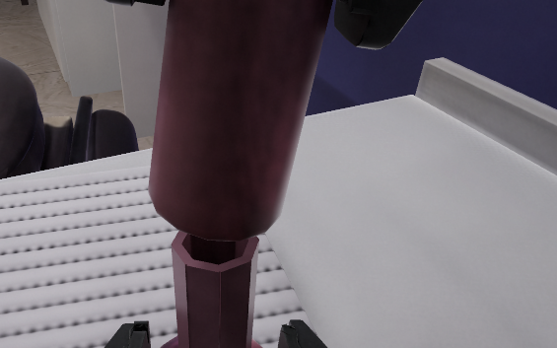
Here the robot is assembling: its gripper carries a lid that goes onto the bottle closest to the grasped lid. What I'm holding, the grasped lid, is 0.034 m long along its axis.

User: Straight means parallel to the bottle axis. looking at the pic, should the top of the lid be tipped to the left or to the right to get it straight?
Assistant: left

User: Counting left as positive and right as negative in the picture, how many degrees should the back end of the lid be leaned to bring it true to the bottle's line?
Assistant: 8°

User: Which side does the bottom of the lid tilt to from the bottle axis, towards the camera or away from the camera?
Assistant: Towards

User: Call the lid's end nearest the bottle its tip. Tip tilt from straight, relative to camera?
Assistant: 2° toward the camera.

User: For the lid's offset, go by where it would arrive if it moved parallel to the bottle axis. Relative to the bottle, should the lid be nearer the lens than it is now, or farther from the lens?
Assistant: Farther

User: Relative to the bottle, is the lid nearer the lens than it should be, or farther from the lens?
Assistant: Nearer

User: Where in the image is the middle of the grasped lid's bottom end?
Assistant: (214, 202)

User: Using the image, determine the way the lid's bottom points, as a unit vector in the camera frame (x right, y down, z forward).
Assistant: [-0.14, 0.78, 0.60]

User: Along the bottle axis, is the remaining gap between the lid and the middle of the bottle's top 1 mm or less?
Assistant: No

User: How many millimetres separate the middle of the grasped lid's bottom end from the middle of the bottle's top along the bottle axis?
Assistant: 10.2 mm

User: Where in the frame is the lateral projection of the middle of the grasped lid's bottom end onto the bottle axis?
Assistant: (216, 180)

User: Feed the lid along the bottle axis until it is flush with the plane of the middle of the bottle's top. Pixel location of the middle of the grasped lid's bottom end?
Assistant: (213, 265)

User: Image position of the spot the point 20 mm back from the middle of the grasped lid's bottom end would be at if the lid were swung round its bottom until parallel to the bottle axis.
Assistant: (215, 31)

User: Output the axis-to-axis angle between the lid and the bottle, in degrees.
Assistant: 8 degrees
